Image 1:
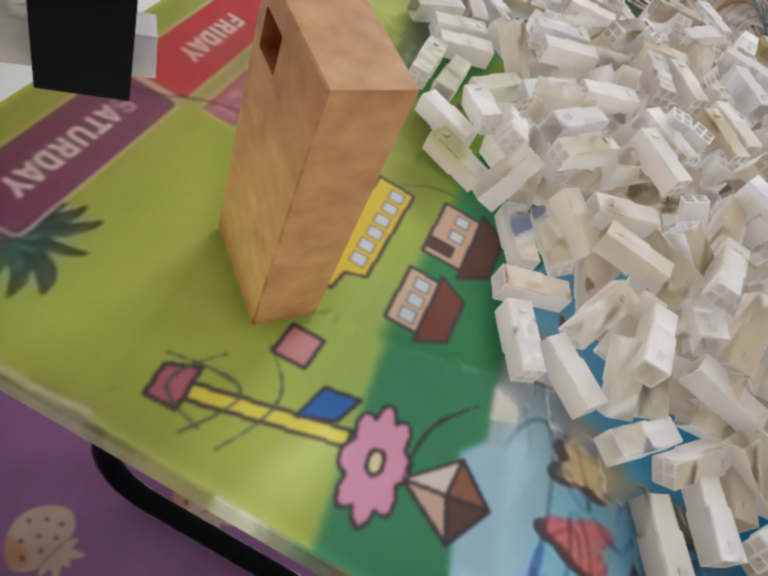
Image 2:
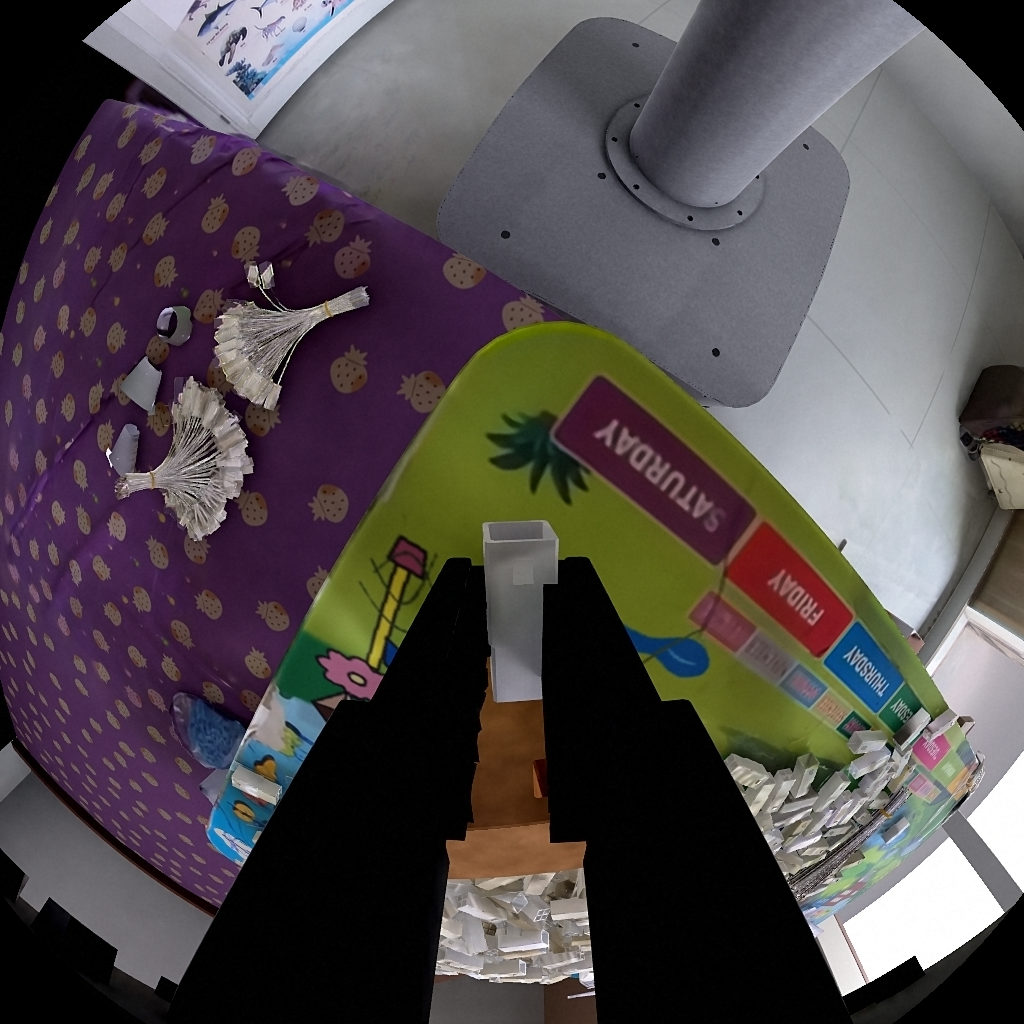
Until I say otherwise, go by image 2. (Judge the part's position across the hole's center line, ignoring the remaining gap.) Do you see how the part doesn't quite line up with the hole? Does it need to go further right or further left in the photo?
It needs to go further right.
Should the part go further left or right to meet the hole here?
right
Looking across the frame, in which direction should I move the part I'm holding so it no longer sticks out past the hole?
To the right.
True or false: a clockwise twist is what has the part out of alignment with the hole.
False
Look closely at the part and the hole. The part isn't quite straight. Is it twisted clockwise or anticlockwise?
anticlockwise
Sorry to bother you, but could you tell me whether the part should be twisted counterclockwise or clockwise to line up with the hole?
Clockwise
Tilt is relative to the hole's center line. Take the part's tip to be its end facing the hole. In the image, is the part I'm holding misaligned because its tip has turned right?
No
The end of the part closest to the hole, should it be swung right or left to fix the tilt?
It should be swung right.
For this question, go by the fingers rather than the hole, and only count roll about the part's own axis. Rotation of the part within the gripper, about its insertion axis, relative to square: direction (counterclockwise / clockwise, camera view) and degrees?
counterclockwise, 7°
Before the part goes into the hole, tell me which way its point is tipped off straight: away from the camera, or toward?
Away
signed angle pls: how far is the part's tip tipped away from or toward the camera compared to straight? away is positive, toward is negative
+2°
